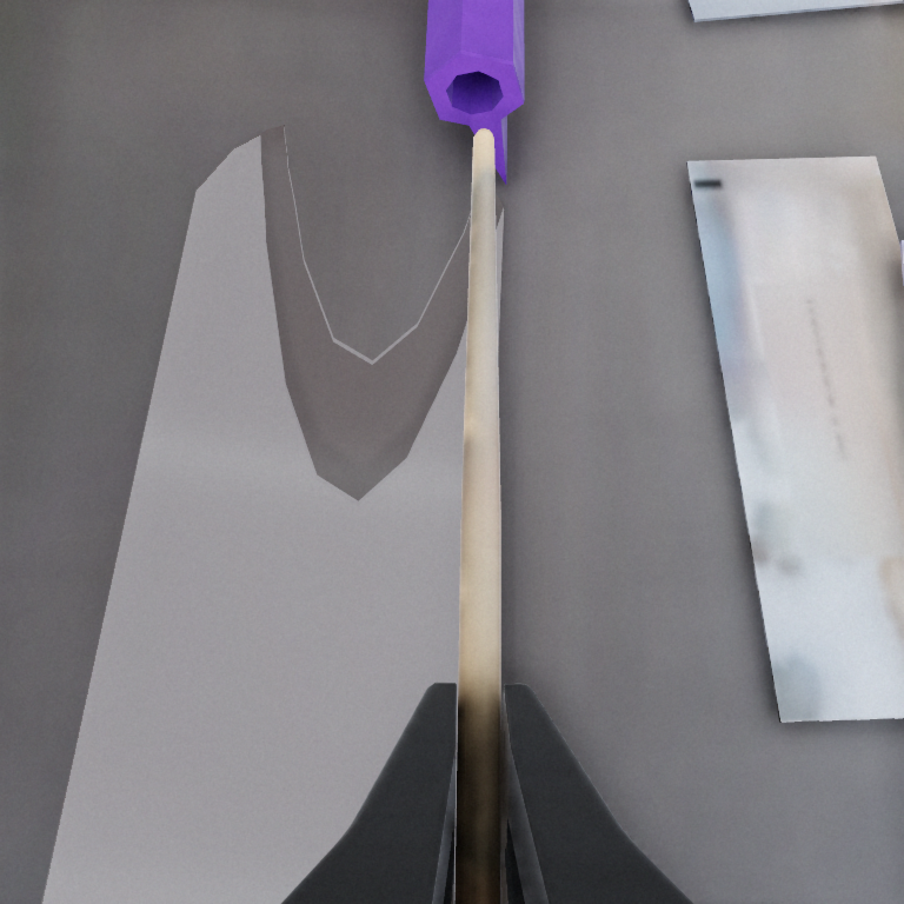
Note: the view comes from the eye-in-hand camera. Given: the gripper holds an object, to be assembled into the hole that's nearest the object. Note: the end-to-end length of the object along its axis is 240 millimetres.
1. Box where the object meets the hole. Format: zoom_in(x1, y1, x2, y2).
zoom_in(330, 20, 630, 320)
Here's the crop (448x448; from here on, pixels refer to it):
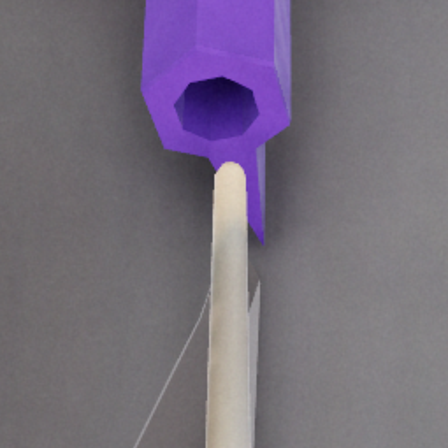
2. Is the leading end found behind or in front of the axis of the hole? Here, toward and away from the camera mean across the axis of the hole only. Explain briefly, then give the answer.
Leading end at x=230, y=168, hole at x=216, y=109
Gap along the axis ≈ 5.9 mm
Pushed straight in, it lands at x=231, y=124
Its miss has a component of 14.3 px away from the viewer
Scale that way ≈ 7.32 px/mm
Offset = 14.3 / 7.32 = 2.0 mm
=> behind
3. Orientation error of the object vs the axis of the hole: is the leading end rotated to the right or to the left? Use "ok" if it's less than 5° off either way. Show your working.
Leading end at x=230, y=168
30 mm back along its center line: x=228, y=427
If it were straight, that would be at x=225, y=419
The difference has a component of 3.3 px to the right
At about 10.67 px/mm, that's 3.3 / 10.67 = 0.3 mm
Its back end leans asin(0.3 / 30) = 1° that way, so its leading end points to the left
=> ok
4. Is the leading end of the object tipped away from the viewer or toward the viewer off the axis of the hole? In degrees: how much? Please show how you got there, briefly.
Leading end at x=230, y=168
30 mm back along its center line: x=228, y=427
If it were straight, that would be at x=225, y=419
The difference has a component of 8.4 px away from the viewer
At about 5.81 px/mm, that's 8.4 / 5.81 = 1.4 mm
Its back end leans asin(1.4 / 30) = 3° that way, so its leading end points toward the viewer
=> toward, 3°
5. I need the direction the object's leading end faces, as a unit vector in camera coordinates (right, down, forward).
[0.02, -0.94, 0.35]
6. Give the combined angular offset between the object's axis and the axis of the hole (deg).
3°
